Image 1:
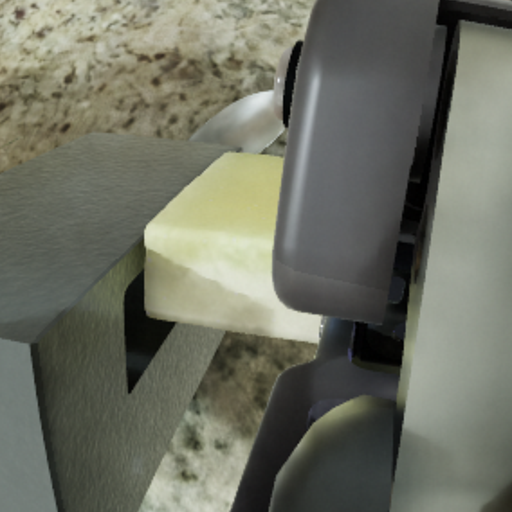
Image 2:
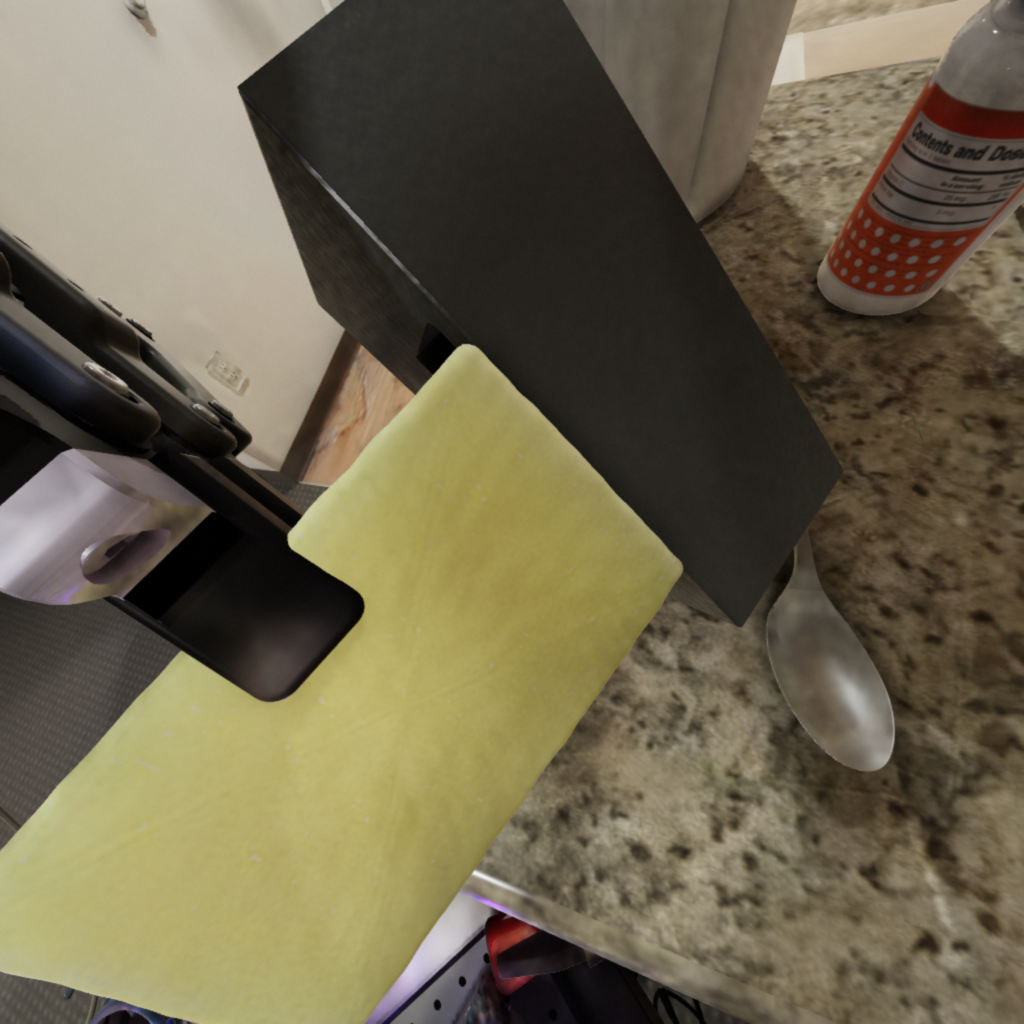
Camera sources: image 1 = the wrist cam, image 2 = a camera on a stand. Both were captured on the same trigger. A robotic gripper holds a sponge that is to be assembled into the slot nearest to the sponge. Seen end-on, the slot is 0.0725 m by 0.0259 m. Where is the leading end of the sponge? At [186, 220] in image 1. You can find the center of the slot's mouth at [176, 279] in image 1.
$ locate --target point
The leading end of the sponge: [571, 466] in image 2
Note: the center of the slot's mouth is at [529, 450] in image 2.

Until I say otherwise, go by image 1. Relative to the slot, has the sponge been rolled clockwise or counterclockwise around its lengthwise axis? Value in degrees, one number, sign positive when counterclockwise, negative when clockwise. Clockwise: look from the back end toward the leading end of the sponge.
2
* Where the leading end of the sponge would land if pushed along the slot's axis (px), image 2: [572, 466]
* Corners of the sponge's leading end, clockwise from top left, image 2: [473, 333], [691, 564], [631, 547], [453, 370]
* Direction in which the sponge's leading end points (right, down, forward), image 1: [-0.99, -0.14, -0.04]
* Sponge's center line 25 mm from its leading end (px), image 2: [503, 551]
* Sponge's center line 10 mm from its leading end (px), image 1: [223, 225]
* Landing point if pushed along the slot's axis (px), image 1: [185, 220]
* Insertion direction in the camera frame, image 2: [0.63, -0.77, 0.15]
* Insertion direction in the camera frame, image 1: [-0.99, -0.14, -0.04]

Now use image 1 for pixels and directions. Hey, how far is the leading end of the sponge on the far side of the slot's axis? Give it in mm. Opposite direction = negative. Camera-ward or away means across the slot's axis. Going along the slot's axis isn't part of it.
1

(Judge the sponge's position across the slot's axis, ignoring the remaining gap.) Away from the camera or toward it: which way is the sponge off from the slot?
away
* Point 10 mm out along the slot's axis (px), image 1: [213, 284]
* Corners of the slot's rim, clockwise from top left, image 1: [214, 194], [210, 272], [128, 397], [123, 289]

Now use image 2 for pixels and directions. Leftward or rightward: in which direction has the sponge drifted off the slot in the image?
Rightward
